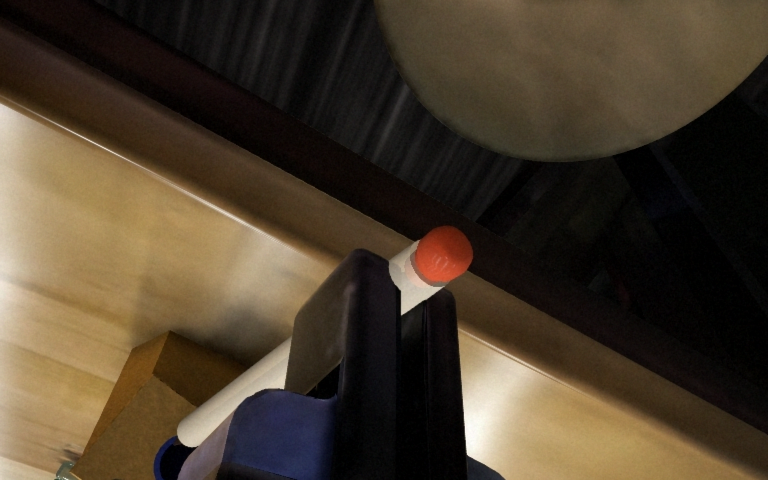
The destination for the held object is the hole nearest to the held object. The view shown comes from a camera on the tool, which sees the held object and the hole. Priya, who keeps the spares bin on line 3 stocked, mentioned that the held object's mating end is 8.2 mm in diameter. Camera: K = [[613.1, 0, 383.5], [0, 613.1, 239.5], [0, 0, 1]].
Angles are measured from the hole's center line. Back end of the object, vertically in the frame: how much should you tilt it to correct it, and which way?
12.8°, down

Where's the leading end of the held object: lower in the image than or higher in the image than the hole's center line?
Higher

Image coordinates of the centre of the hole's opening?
(184, 464)

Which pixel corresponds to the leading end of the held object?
(174, 444)

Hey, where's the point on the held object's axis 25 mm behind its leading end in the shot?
(204, 422)

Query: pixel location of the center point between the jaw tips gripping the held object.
(373, 298)

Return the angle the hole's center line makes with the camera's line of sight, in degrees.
5.7°

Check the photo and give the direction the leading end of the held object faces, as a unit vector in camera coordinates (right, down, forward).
[-0.55, 0.45, 0.71]

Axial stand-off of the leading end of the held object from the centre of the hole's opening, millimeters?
Unclear from nearly end-on: about 0 to 18 mm. A look from the side would help.

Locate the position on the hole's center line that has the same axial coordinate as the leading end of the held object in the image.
(185, 464)

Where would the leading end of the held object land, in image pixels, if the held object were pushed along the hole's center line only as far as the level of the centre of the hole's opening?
(173, 443)

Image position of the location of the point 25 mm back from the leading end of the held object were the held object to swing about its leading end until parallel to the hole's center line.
(181, 446)
